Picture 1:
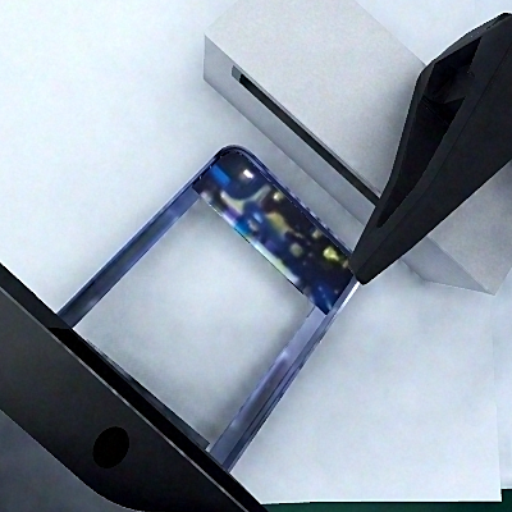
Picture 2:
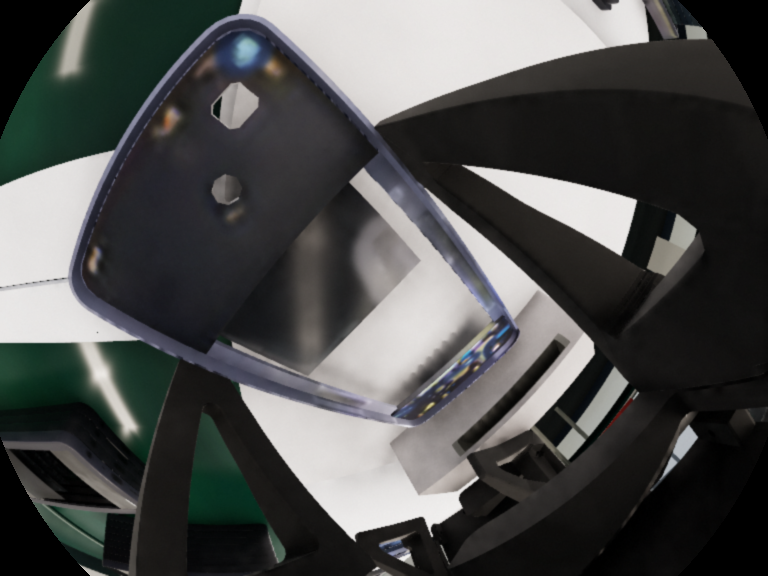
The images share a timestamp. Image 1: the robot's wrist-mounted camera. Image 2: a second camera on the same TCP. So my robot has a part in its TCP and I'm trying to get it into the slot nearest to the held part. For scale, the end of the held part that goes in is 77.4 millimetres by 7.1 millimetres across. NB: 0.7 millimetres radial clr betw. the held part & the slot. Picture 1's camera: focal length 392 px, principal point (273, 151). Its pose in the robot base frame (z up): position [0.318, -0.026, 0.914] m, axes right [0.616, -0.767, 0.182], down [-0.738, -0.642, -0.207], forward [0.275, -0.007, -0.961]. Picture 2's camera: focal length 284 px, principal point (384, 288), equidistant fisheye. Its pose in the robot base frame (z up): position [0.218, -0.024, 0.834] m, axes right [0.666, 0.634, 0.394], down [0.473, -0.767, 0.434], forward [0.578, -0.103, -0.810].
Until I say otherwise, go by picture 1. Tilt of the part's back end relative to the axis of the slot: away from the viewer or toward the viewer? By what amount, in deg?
toward, 5.0°

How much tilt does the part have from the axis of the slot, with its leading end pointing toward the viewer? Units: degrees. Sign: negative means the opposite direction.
-5.0

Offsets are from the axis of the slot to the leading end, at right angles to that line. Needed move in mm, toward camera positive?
21.3 mm

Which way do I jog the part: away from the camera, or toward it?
toward

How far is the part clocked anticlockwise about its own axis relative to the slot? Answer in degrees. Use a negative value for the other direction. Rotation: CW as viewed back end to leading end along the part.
-4.7

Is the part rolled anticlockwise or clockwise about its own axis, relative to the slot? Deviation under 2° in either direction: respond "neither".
clockwise

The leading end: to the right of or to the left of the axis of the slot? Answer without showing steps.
right

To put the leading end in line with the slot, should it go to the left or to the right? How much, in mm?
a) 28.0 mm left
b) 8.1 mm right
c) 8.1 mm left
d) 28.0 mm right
c
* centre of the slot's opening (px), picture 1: (319, 149)
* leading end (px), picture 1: (301, 203)
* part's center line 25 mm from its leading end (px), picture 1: (261, 251)
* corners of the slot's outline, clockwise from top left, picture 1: (241, 72), (404, 221), (393, 222), (239, 81)
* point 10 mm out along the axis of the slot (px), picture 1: (302, 169)
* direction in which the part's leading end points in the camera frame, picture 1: [0.64, -0.68, 0.36]
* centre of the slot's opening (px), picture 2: (512, 397)
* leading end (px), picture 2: (466, 381)
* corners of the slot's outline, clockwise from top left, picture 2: (554, 338), (565, 347), (464, 452), (456, 441)
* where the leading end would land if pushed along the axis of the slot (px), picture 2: (477, 387)
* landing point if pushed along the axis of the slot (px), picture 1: (323, 176)

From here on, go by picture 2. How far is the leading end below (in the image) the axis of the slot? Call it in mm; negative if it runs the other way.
-12.1
